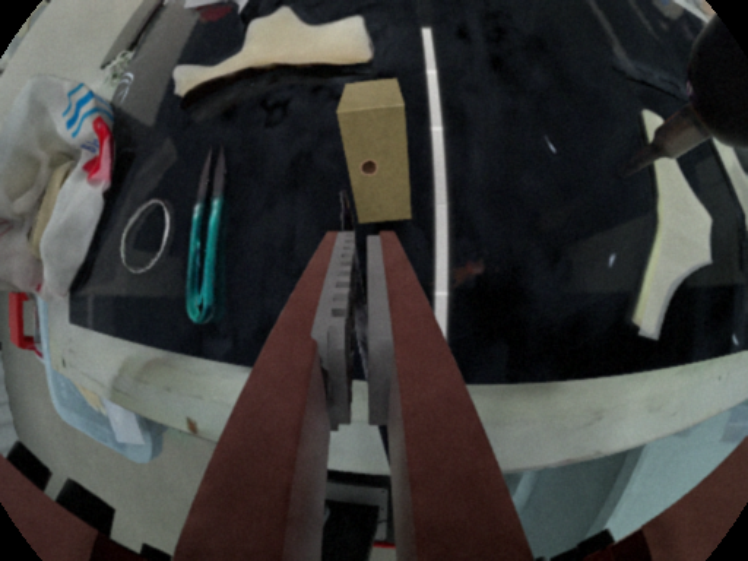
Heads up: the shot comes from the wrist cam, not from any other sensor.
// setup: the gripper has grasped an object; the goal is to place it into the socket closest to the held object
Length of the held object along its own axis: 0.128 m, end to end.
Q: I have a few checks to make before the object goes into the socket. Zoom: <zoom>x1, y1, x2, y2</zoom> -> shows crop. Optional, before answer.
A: <zoom>270, 100, 420, 250</zoom>
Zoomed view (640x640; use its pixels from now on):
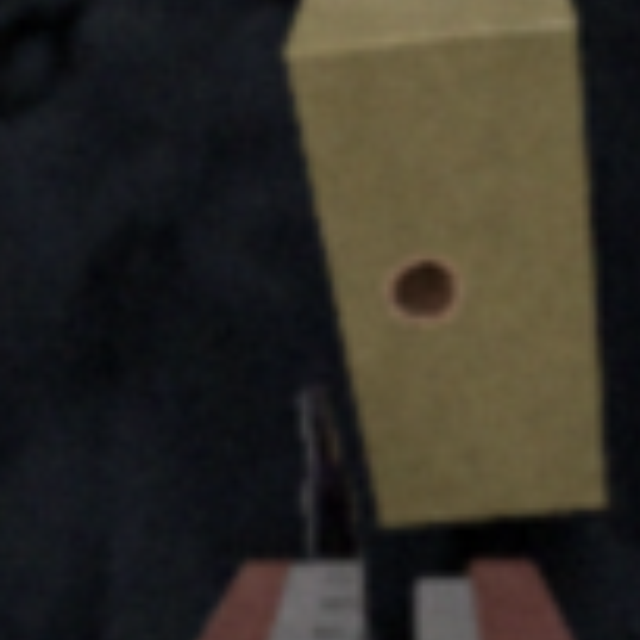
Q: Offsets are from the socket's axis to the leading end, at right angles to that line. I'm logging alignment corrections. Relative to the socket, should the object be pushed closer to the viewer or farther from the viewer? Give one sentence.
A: It should be pushed closer to the viewer.
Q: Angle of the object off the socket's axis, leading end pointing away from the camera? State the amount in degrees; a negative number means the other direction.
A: -10
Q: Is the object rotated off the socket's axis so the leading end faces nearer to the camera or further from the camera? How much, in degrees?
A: nearer, 10°
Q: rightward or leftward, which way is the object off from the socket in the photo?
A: leftward
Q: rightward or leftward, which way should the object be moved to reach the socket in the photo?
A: rightward
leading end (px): (313, 395)
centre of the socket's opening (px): (425, 290)
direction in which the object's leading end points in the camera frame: [-0.18, -0.87, 0.46]
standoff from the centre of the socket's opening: 5 mm
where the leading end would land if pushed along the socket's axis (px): (318, 358)
